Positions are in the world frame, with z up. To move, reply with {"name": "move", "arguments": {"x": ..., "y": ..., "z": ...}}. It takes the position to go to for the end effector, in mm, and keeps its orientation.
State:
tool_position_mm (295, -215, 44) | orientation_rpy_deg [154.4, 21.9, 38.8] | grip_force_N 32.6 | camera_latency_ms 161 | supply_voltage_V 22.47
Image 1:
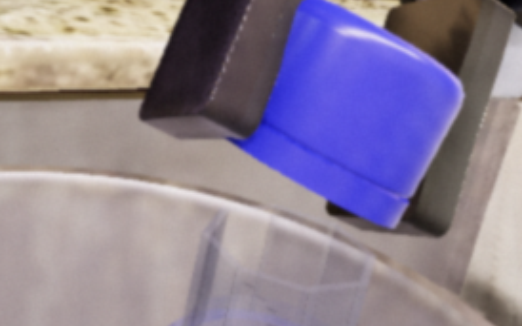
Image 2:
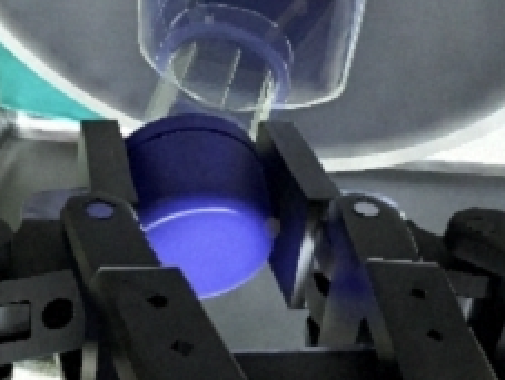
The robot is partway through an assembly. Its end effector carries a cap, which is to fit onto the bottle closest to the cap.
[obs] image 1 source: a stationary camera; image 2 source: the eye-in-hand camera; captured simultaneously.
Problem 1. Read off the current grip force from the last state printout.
32.6 N

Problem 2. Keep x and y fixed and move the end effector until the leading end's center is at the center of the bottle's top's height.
{"name": "move", "arguments": {"x": 295, "y": -215, "z": 33}}

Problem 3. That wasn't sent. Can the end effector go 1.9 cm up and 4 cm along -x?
{"name": "move", "arguments": {"x": 255, "y": -215, "z": 63}}
